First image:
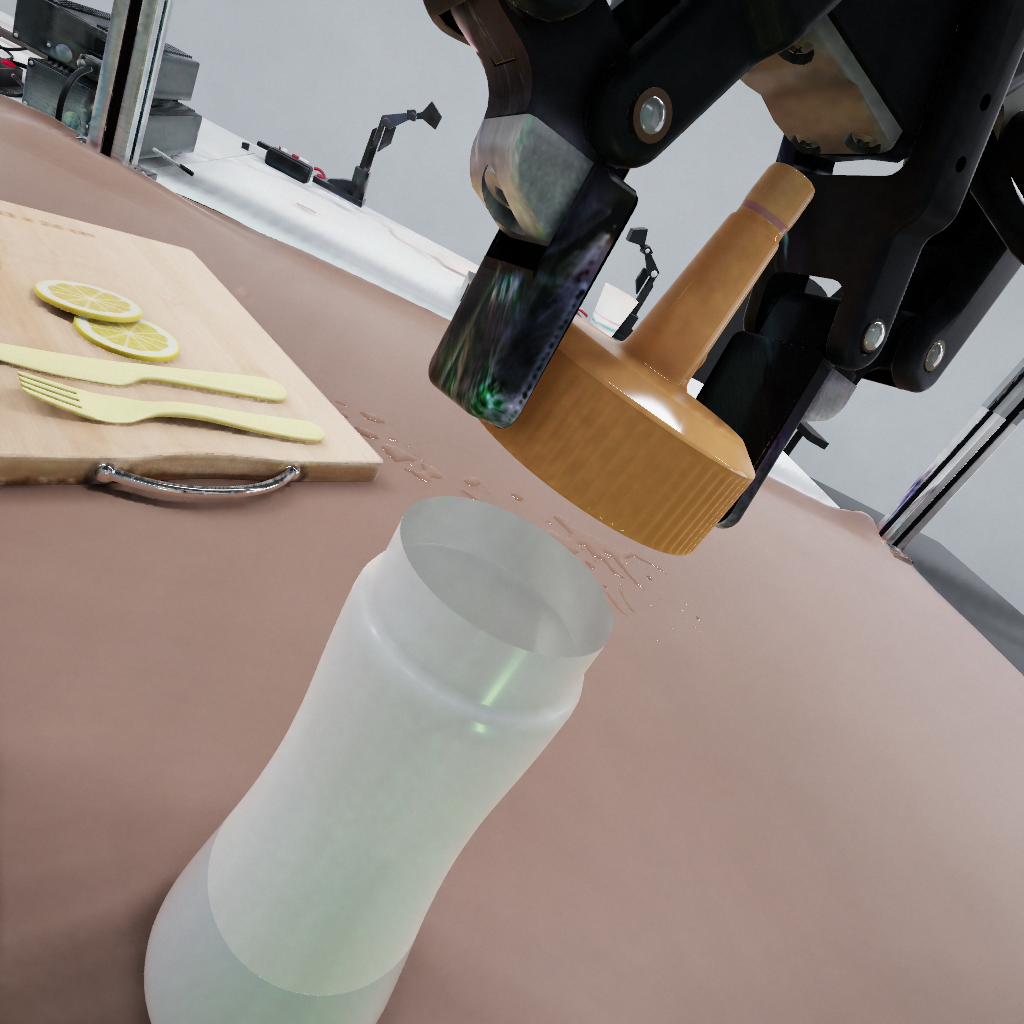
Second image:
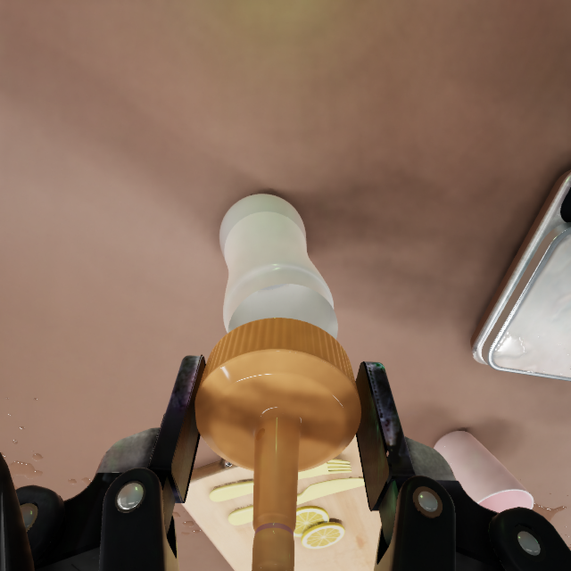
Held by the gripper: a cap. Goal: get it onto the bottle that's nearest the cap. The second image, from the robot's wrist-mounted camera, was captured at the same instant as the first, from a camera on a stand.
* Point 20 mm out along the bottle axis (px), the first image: [526, 543]

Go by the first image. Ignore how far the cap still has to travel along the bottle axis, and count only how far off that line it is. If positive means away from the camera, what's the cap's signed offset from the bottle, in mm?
+6.1 mm
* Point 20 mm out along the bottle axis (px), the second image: [285, 342]
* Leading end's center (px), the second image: [278, 380]
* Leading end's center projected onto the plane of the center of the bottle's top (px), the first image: [492, 605]

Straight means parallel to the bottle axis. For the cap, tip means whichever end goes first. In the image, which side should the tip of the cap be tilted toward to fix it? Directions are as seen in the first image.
Right

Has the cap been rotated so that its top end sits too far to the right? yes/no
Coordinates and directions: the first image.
yes
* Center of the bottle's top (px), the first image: [481, 616]
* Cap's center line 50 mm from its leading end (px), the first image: [756, 227]
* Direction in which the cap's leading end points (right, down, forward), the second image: [0.00, -0.42, 0.91]
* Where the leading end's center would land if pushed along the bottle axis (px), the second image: [270, 326]
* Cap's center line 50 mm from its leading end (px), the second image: [274, 529]
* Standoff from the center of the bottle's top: 37.7 mm

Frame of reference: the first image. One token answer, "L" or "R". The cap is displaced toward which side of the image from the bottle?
R

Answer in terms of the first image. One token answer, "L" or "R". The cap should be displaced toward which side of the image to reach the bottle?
L
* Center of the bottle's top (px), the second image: [280, 318]
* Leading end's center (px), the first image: [580, 463]

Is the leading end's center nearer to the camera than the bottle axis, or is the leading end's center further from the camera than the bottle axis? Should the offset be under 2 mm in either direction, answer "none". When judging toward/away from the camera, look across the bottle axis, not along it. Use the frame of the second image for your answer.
Further

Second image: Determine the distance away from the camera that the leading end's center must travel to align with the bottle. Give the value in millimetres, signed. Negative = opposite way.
-3.2
